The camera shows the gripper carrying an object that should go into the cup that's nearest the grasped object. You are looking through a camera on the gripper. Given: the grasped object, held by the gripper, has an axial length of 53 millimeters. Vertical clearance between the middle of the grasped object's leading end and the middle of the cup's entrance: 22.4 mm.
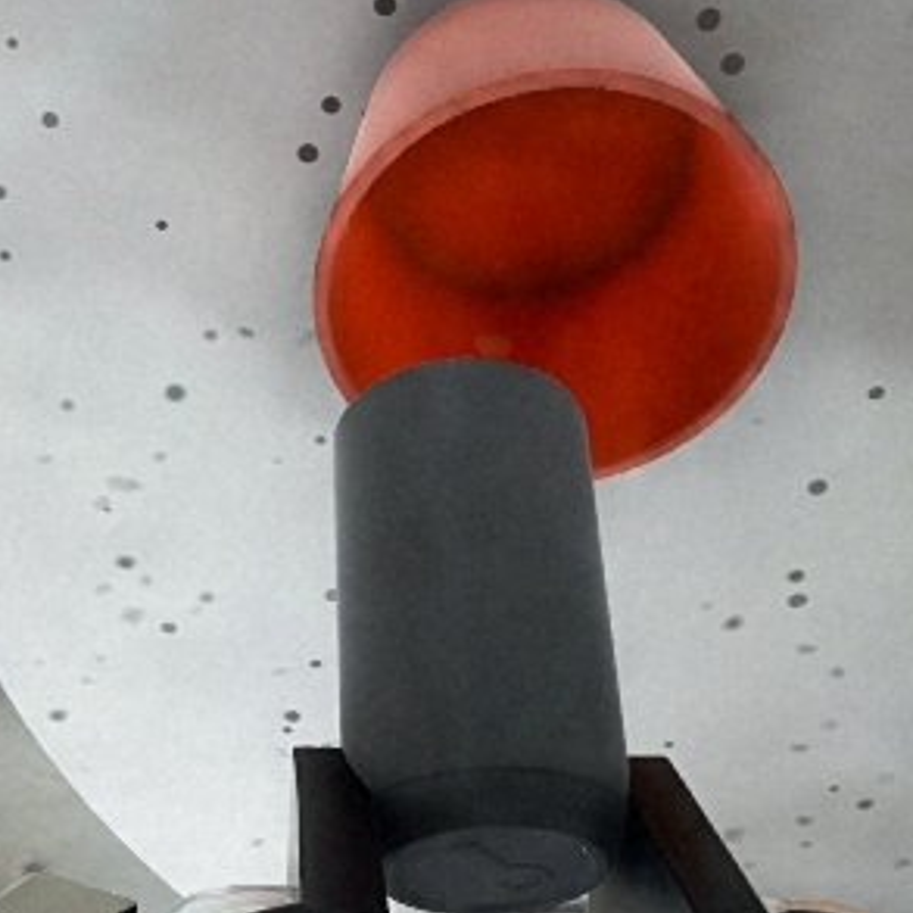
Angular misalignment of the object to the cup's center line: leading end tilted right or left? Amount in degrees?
Right, 2°
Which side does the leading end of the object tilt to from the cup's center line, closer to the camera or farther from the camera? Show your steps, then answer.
Leading end at (457, 427)
50 mm back along its center line: (488, 842)
If it were straight, that would be at (487, 761)
The difference has a component of 96.7 px farther from the camera
At about 7.1 px/mm, that's 96.7 / 7.1 = 13.6 mm
Its tail end leans asin(13.6 / 50) = 16° that way, so its leading end points closer to the camera
Final answer: Closer
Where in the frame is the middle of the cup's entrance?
(552, 301)
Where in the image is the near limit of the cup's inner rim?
(529, 92)
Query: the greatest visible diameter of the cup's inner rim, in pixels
457 px
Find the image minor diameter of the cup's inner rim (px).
382 px
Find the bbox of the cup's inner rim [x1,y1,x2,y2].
[329, 88, 780, 478]
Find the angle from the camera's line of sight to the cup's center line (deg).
33°
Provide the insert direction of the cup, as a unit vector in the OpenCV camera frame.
[0.03, -0.69, 0.72]
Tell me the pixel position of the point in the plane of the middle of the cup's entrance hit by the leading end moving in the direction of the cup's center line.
(447, 316)
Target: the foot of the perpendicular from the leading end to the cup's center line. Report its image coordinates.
(571, 412)
